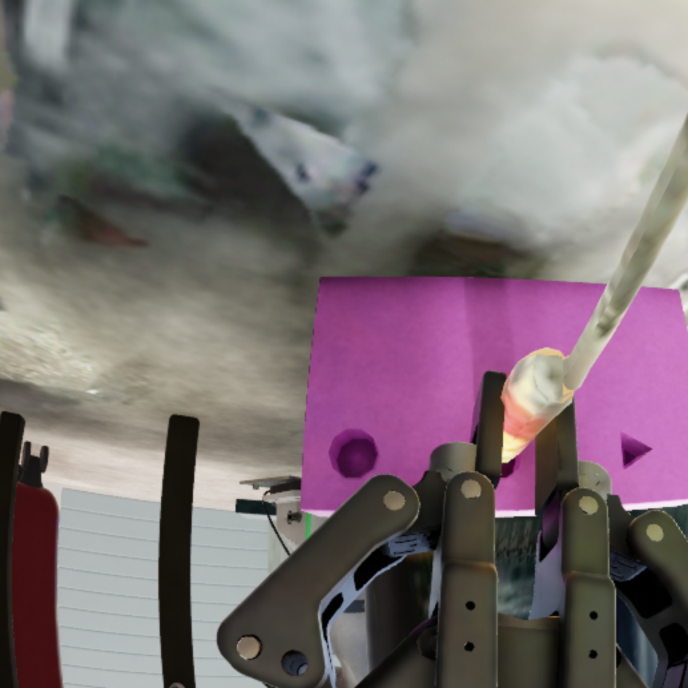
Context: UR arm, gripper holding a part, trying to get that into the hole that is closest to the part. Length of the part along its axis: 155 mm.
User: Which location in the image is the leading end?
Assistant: (499, 440)
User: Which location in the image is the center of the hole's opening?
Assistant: (497, 453)
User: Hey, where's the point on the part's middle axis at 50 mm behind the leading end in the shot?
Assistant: (528, 396)
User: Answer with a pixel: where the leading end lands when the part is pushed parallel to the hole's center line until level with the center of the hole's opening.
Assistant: (499, 441)
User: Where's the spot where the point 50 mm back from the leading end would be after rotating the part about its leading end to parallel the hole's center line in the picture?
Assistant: (522, 404)
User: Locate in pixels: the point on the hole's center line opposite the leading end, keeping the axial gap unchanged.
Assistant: (498, 452)
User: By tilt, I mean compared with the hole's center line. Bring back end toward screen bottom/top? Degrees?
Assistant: Toward screen bottom, 3°
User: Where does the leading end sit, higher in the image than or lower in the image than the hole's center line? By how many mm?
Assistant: Higher, 4.6 mm
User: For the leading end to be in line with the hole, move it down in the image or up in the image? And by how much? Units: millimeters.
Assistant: Down, 4.6 mm
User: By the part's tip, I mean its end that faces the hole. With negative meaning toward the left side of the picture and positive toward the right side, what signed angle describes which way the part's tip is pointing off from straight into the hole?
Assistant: -2°
